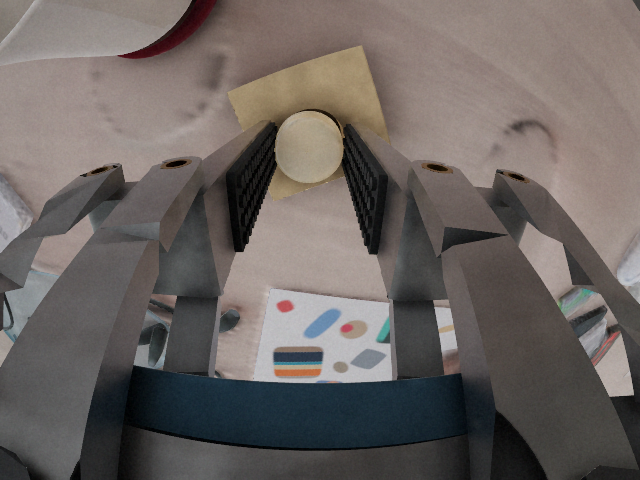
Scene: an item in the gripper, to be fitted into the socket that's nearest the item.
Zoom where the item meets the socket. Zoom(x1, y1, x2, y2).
zoom(240, 60, 380, 200)
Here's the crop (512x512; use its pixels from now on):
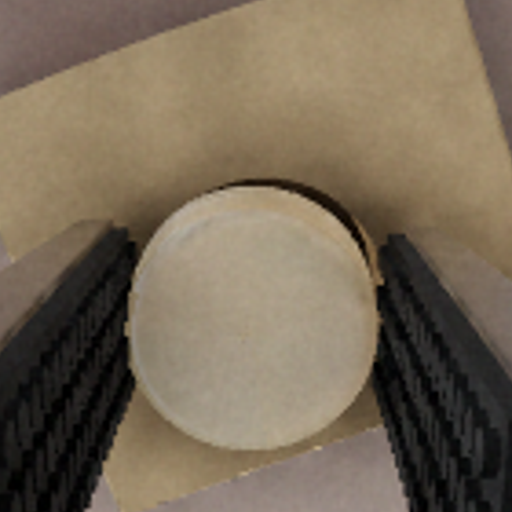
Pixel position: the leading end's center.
(252, 301)
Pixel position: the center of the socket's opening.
(264, 297)
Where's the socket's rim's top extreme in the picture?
(263, 178)
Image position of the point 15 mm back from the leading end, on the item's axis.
(250, 331)
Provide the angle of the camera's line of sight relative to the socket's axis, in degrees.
12 degrees
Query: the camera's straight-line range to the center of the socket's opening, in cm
14.3 cm
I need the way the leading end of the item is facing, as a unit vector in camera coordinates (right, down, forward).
[-0.02, -0.53, 0.85]
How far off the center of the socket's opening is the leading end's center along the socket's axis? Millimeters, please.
Hard to tell when looking along the axis: about 0 to 14 mm. A side view would settle it.
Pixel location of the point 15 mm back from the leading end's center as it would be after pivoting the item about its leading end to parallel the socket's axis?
(259, 327)
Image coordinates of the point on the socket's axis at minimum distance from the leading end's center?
(264, 299)
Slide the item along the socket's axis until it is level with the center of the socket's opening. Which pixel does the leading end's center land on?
(251, 299)
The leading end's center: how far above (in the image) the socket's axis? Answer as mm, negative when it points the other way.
0
